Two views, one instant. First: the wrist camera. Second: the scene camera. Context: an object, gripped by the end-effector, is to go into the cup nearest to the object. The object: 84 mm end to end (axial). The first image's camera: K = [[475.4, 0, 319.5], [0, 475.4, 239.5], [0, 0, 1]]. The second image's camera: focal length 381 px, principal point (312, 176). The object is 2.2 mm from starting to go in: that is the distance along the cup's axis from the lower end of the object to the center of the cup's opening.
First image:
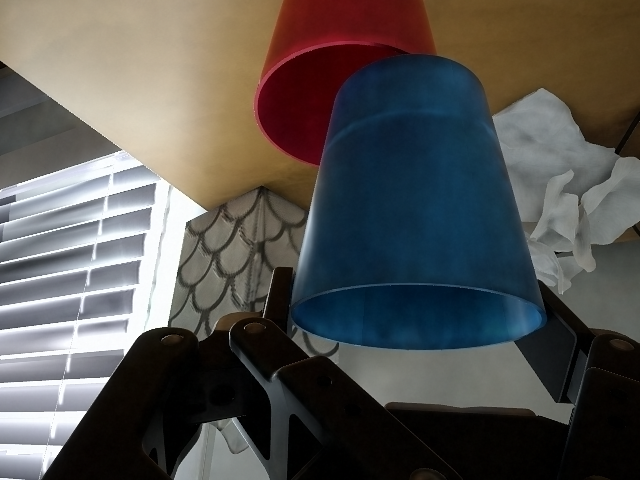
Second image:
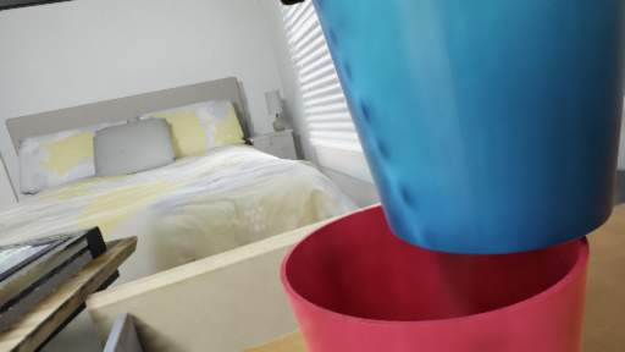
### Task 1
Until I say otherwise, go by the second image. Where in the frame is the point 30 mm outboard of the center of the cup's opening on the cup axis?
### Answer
(399, 133)

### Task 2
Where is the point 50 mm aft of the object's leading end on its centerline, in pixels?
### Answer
(461, 30)

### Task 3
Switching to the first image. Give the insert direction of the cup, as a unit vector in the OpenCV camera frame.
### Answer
[0.04, -0.90, 0.42]

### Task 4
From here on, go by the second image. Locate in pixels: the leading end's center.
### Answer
(487, 210)

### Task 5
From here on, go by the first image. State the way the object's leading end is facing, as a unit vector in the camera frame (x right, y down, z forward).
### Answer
[0.06, -0.91, 0.41]

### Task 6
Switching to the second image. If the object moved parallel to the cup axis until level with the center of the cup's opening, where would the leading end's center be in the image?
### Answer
(488, 217)

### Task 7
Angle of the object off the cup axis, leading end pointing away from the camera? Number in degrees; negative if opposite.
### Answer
1

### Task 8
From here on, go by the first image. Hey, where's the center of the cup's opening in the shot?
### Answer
(350, 117)

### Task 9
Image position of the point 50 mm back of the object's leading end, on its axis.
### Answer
(409, 227)

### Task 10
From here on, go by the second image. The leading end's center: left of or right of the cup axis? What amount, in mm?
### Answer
right, 20 mm

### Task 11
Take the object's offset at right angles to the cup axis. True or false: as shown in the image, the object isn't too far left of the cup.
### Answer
True

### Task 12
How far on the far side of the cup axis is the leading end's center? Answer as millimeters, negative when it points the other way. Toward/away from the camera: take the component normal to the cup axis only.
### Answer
12

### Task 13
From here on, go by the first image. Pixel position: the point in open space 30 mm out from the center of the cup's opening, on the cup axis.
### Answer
(348, 181)

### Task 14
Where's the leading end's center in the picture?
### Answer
(407, 109)

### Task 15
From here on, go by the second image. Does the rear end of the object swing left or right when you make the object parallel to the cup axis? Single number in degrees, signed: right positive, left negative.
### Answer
1

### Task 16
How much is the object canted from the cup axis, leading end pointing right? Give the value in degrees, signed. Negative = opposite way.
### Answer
1

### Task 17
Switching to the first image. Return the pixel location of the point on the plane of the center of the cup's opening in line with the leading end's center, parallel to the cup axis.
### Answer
(407, 105)

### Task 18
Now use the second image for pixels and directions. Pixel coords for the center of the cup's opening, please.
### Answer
(416, 240)

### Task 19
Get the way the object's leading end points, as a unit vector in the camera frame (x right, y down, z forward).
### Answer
[0.23, 0.95, 0.20]
